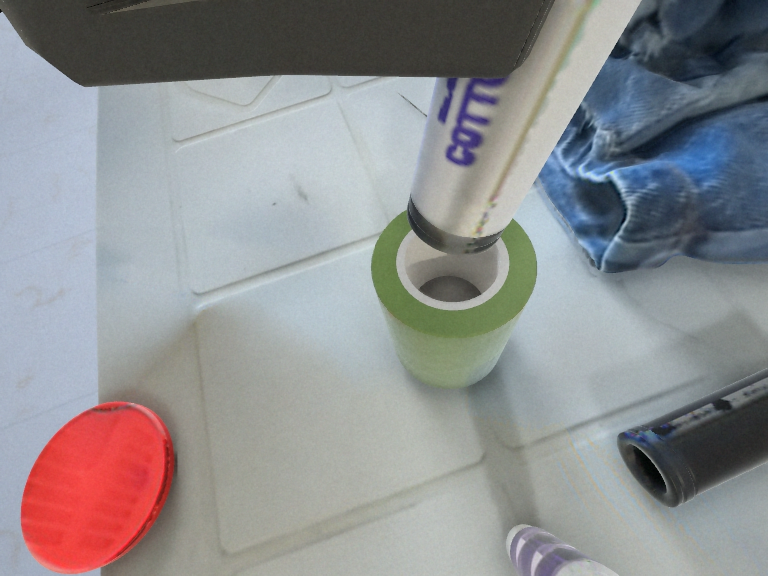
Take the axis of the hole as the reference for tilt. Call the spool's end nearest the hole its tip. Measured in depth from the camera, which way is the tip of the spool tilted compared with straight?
Toward the camera
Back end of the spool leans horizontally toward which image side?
Right
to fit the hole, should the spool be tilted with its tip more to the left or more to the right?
right
